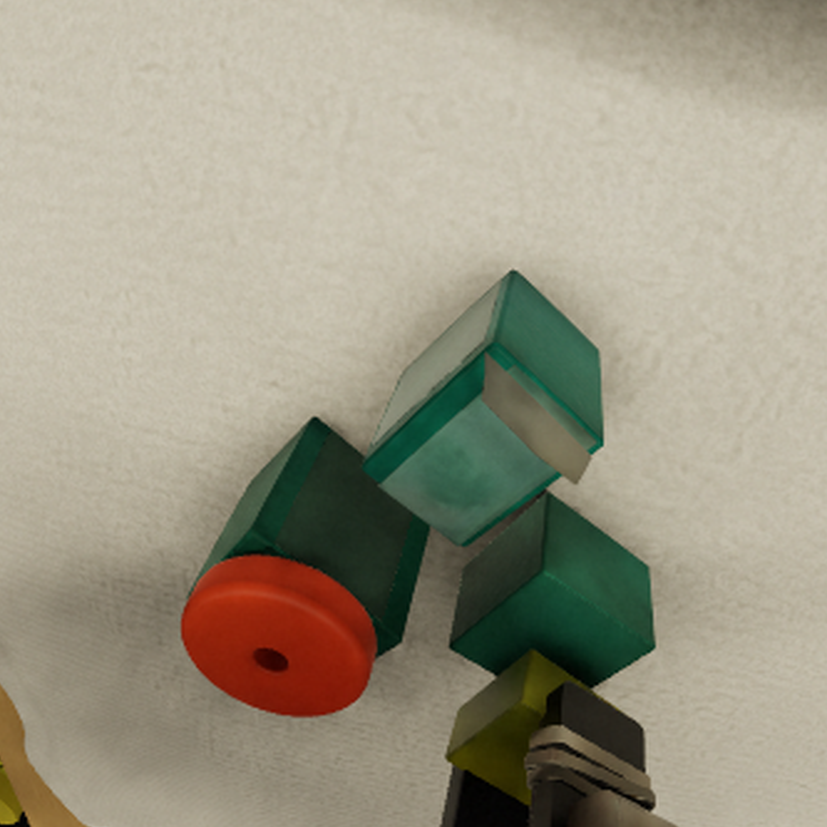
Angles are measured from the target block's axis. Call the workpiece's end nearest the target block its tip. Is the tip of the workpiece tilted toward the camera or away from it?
away
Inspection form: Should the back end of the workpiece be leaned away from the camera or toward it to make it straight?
The back end should be leaned 7° away from the camera.
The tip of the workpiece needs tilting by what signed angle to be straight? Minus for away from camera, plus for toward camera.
+7°
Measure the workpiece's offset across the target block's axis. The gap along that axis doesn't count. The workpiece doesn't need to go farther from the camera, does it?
No, it doesn't.
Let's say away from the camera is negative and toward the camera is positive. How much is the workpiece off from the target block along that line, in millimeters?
-15 mm
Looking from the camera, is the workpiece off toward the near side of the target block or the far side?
Far side
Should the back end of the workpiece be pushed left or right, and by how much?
Right, 4°
